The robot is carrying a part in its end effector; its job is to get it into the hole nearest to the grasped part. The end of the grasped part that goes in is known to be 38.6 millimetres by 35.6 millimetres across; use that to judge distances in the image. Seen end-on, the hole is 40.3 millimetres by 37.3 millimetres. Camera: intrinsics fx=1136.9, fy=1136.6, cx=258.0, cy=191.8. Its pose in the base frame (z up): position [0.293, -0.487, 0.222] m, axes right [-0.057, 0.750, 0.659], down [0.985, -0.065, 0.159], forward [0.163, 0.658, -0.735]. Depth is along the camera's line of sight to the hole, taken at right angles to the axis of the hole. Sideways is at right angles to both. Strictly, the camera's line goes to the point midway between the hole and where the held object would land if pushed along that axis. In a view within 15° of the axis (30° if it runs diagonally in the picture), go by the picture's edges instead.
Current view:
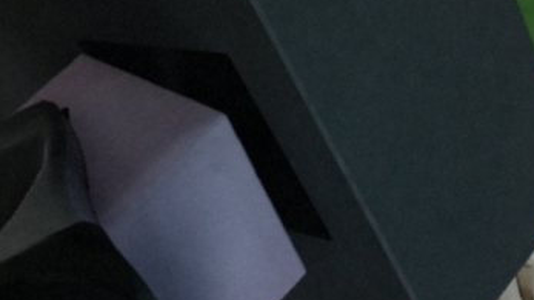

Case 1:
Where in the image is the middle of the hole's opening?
[200, 137]

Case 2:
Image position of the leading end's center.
[195, 158]

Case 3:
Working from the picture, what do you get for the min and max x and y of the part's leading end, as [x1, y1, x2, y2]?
[79, 50, 312, 270]

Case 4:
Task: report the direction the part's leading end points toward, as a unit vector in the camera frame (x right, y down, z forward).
[0.66, -0.67, 0.35]

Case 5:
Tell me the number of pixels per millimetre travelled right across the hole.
6.2

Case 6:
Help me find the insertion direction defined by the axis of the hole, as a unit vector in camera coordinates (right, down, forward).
[0.62, -0.67, 0.41]

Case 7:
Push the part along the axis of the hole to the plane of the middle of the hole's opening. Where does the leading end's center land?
[203, 149]

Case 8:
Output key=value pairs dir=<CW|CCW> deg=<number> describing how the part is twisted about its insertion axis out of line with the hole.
dir=CW deg=8

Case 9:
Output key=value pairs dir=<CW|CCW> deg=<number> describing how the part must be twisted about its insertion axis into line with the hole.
dir=CCW deg=8

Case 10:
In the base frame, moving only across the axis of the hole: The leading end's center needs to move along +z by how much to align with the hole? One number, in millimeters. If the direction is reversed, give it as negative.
1

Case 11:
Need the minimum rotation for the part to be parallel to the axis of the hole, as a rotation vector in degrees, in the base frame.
[-3, -3, -1]

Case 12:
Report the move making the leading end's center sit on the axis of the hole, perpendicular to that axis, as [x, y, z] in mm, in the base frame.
[-2.2, -1.8, 1.2]

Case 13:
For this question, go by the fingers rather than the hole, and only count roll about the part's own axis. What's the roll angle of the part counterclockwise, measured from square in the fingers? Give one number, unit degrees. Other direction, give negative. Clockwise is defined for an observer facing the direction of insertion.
-5

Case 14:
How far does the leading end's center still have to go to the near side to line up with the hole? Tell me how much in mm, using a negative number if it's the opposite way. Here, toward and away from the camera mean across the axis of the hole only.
2

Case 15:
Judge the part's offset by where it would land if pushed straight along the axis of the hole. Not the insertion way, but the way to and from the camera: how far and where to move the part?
2 mm closer to the camera

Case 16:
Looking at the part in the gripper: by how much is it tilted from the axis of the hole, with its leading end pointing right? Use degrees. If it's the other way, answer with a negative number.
1

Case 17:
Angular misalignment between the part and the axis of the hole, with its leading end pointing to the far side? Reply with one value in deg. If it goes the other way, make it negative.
-4

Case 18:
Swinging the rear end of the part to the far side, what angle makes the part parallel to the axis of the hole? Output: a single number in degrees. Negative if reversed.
-4
